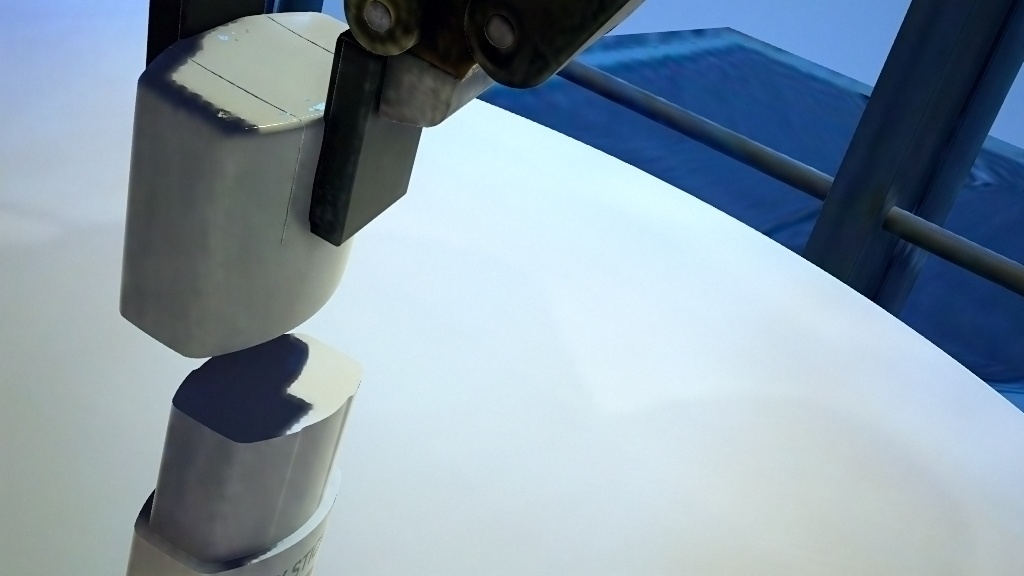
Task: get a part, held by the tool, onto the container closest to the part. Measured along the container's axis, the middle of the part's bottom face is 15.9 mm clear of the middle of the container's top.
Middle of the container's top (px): (275,382)
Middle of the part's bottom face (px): (241,280)
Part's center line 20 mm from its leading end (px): (257,190)
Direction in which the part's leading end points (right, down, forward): [-0.28, 0.77, 0.57]
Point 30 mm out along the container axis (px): (311,239)
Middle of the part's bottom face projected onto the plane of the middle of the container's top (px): (224,354)
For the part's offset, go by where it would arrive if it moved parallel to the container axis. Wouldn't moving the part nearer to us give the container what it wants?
Yes
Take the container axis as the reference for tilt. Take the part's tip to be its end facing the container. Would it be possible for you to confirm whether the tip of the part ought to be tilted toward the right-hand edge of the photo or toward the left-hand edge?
It ought to be tilted toward the left-hand edge.
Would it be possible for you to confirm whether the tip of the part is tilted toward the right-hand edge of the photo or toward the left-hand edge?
It is tilted toward the right-hand edge.
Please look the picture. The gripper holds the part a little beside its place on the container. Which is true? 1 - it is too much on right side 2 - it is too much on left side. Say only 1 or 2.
2
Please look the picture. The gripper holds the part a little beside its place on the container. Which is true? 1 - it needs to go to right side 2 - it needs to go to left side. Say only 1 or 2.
1
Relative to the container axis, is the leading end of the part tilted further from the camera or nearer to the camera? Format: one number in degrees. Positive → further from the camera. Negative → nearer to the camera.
10
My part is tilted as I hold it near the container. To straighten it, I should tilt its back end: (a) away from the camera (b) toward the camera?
a
